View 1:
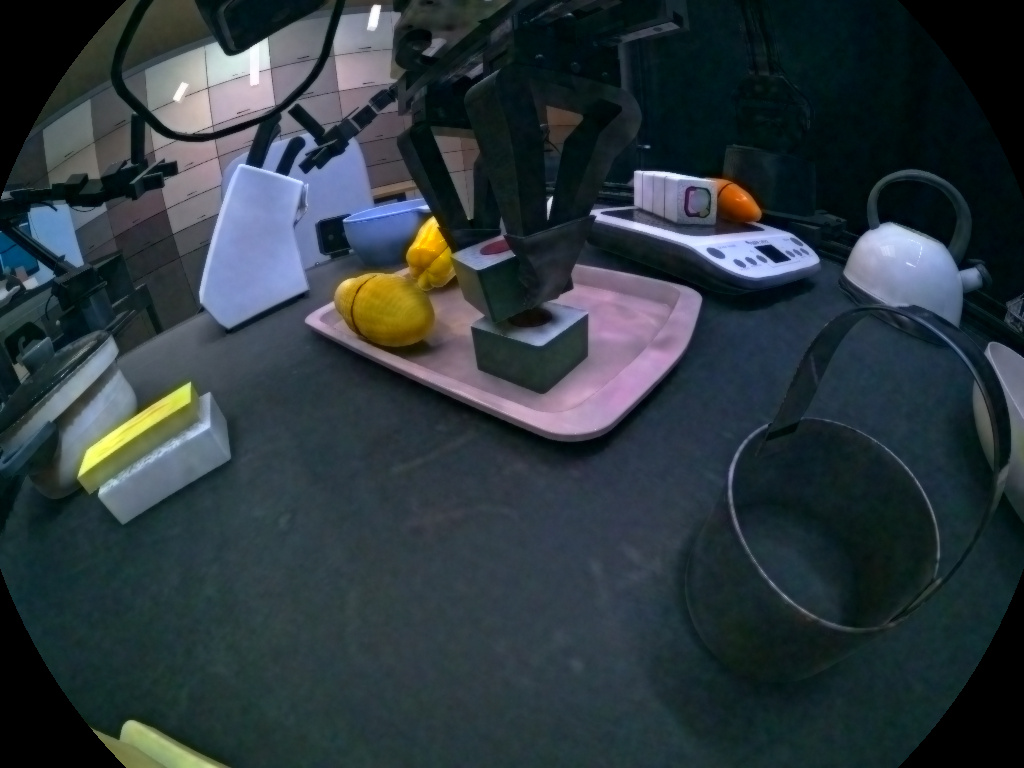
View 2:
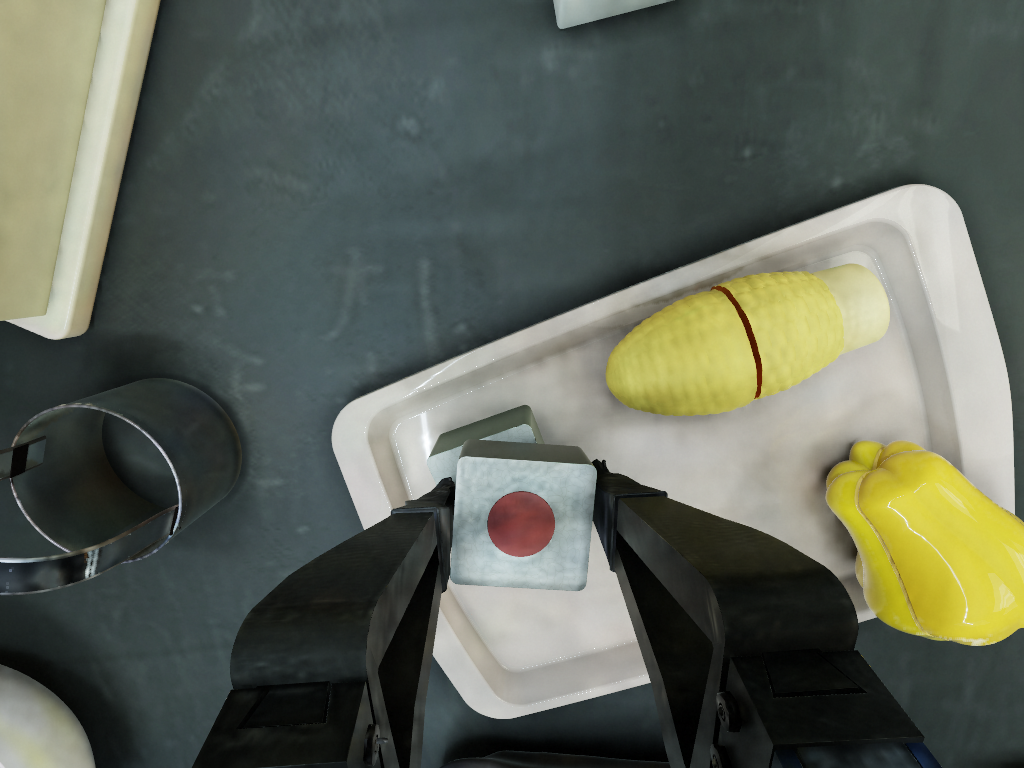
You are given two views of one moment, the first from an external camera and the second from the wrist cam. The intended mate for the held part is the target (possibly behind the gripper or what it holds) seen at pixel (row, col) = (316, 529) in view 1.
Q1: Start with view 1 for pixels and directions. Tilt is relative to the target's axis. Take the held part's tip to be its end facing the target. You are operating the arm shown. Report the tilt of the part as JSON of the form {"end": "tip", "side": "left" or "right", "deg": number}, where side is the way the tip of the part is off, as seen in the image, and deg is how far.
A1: {"end": "tip", "side": "right", "deg": 9}
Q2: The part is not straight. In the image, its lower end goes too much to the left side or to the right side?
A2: right
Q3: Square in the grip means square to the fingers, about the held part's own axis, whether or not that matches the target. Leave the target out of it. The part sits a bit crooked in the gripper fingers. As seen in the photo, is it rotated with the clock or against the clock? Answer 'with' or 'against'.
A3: with
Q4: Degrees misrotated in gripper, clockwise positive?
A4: +7°
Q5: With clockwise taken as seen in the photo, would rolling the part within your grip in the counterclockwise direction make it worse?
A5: No
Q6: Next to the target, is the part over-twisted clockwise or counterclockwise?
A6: clockwise
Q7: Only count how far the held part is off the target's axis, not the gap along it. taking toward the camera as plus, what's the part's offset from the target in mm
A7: -6.4 mm
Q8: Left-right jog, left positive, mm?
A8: -4.9 mm
